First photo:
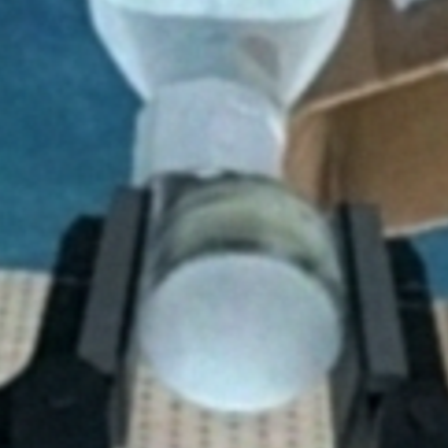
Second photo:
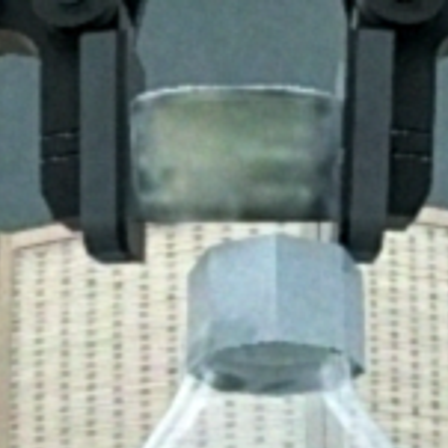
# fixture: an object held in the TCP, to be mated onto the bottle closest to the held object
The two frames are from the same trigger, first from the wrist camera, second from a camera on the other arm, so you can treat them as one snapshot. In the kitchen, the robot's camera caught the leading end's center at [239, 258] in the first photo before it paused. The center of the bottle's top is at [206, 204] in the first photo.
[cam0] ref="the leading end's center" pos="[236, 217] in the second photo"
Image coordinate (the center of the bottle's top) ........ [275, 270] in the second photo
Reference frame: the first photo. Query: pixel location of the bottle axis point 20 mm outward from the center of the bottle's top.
[202, 311]
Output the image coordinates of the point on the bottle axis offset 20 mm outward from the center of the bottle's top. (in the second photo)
[273, 170]
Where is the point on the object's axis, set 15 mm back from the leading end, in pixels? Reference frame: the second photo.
[236, 130]
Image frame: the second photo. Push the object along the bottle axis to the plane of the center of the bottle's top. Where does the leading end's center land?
[236, 270]
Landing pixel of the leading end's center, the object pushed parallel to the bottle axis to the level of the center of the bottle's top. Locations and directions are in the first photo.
[240, 205]
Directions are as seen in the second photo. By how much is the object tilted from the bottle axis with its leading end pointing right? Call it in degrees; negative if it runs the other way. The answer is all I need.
-1.1
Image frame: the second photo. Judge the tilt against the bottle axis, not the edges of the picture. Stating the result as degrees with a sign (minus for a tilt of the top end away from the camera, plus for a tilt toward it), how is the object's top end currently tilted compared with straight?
+33.2°
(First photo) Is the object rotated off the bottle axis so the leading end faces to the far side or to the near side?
Far side
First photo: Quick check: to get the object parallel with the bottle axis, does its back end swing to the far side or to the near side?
Far side
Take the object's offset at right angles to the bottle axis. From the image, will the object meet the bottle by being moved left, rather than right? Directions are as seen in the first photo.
Yes
